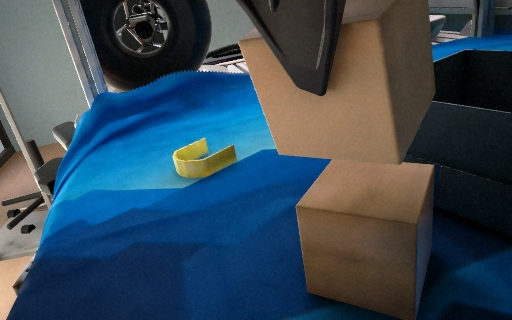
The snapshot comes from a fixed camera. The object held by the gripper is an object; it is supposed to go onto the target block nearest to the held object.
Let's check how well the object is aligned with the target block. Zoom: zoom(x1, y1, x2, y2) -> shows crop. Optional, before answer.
zoom(210, 30, 500, 320)
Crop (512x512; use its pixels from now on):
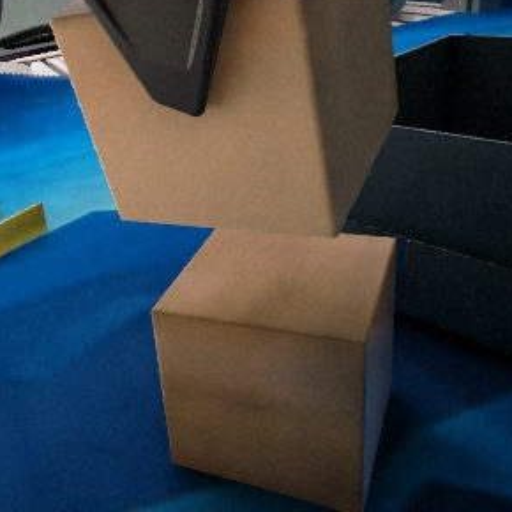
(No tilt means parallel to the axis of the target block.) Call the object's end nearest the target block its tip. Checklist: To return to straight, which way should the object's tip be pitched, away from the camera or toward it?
The tip should be pitched 10° toward the camera.
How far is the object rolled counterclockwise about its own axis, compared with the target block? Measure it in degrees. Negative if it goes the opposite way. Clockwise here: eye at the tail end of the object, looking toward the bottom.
-6
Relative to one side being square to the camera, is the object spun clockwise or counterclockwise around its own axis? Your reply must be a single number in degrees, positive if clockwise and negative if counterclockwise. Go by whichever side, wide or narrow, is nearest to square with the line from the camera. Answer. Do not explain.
27
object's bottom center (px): (259, 166)
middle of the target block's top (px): (278, 272)
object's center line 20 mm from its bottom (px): (245, 103)
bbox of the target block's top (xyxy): [148, 222, 398, 345]
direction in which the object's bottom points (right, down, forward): [0.32, 0.79, 0.51]
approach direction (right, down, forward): [0.16, 0.90, 0.41]
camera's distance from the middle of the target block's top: 20.8 cm
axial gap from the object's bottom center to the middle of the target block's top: 35.0 mm
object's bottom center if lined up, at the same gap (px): (273, 164)
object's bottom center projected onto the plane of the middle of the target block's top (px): (265, 274)
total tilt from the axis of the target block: 12°
